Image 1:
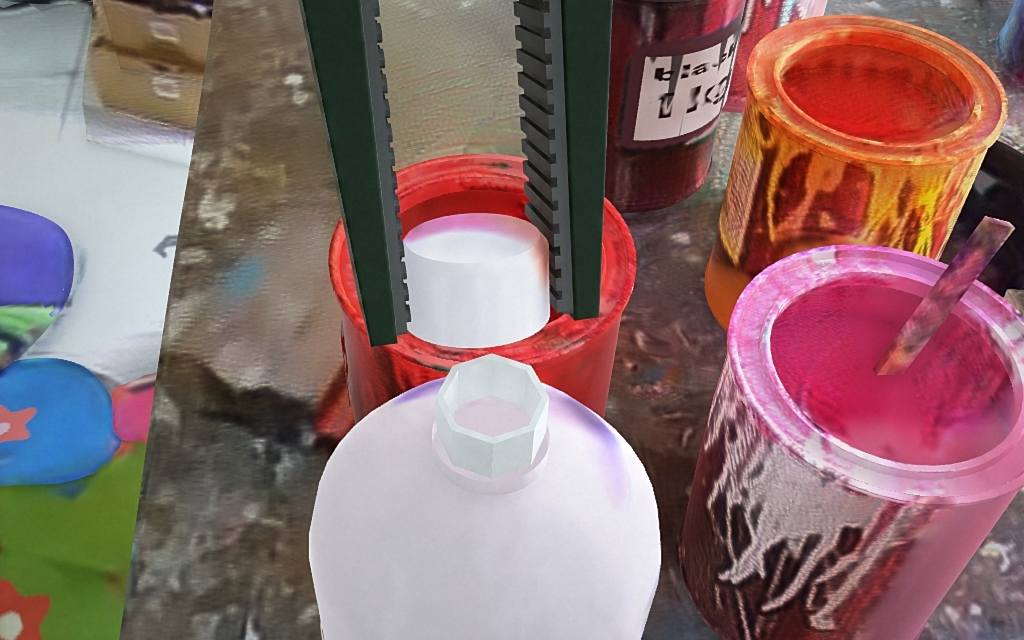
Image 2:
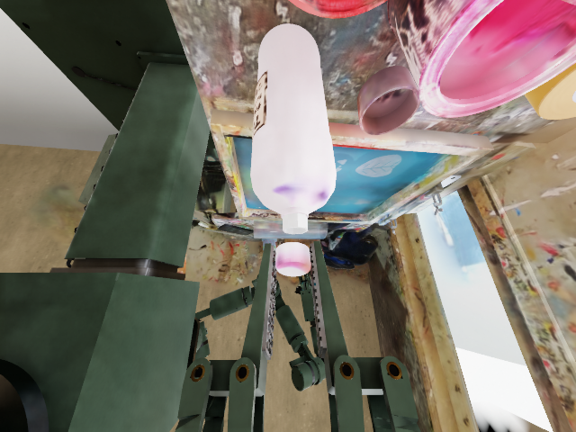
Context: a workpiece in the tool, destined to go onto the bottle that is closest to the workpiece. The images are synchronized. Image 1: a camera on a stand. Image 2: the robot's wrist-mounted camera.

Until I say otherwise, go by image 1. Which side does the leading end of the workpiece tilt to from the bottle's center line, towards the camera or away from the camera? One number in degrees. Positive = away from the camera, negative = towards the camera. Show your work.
Leading end at (476, 314)
10 mm back along its center line: (473, 266)
If it were straight, that would be at (476, 277)
The difference has a component of 14.0 px away from the camera
At about 3.91 px/mm, that's 14.0 / 3.91 = 3.6 mm
Its tail end leans asin(3.6 / 10) = 21° that way, so its leading end points towards the camera
Answer: -21
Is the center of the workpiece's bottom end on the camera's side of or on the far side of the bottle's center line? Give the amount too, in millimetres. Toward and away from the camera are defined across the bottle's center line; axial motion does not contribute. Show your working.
Image 1: leading end at (476, 314), bottle at (492, 397)
Image 2: leading end at (292, 251), bottle at (295, 230)
Let g be the gap along the axis, d the offset away from image 1's camera, and s the offset to the right in image 1
s ≈ -3.5 mm
In image 1 it looks 15.4 mm out along the axis: 0.61 g + 0.79 d + 0.01 s = 15.4
In image 2 it looks 16.8 mm out along the axis: 0.96 g - 0.29 d + 0.07 s = 16.8
Solving: g = 19.2 mm, d = 4.7 mm
Answer: 4.7 mm to the far side
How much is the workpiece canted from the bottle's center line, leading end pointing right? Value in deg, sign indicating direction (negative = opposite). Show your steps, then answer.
Leading end at (476, 314)
10 mm back along its center line: (473, 266)
If it were straight, that would be at (476, 277)
The difference has a component of 3.8 px left
At about 5.46 px/mm, that's 3.8 / 5.46 = 0.7 mm
Its tail end leans asin(0.7 / 10) = 4° that way, so its leading end points right
Answer: 4
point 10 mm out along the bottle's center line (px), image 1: (493, 365)
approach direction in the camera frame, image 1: [-0.04, 0.66, 0.75]
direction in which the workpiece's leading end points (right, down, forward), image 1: [0.04, 0.89, 0.46]
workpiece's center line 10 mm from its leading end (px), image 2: (293, 262)
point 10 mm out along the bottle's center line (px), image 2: (295, 241)
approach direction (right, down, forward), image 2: [-0.01, -0.93, 0.37]
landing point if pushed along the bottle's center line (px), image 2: (292, 228)
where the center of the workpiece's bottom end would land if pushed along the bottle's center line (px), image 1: (475, 378)
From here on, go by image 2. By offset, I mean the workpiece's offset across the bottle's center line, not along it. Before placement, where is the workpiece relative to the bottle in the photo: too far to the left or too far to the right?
It's too far to the left.
